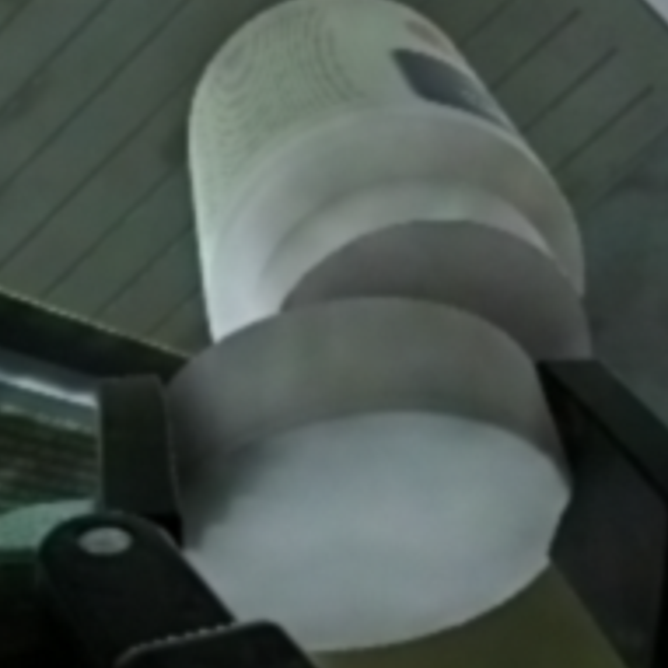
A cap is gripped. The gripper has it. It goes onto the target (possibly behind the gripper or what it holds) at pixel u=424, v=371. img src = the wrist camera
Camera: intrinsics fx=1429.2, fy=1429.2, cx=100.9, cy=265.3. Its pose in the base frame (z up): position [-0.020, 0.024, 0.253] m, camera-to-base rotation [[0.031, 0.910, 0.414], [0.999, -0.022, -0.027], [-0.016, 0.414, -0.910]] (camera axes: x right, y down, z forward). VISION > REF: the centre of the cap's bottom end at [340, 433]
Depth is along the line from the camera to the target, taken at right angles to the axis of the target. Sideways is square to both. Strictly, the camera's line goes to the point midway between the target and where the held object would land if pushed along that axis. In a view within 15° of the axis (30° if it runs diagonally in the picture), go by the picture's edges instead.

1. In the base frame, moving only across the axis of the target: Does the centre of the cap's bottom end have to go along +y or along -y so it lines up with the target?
+y
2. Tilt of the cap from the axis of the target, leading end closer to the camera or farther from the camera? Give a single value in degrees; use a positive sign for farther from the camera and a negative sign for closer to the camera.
-20.1
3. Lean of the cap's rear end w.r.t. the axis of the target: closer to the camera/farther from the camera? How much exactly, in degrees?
20.1° farther
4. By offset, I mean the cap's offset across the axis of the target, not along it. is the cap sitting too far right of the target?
no
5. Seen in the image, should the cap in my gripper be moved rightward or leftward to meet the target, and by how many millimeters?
Rightward, 11.9 mm
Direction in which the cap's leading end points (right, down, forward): [-0.04, -0.70, 0.71]
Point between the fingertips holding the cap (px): [340, 438]
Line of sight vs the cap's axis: 52.4°
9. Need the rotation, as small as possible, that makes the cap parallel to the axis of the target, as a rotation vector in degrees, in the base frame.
[3, -20, 0]
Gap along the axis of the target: 9.9 mm
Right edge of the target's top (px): [589, 321]
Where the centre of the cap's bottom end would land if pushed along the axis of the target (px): [329, 391]
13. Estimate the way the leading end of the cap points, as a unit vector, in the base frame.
[-0.35, -0.05, -0.94]
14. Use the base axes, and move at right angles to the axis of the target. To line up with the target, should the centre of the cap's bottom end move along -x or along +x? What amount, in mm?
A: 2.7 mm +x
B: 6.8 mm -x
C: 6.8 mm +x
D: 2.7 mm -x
D
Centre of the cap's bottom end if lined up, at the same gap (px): [440, 411]
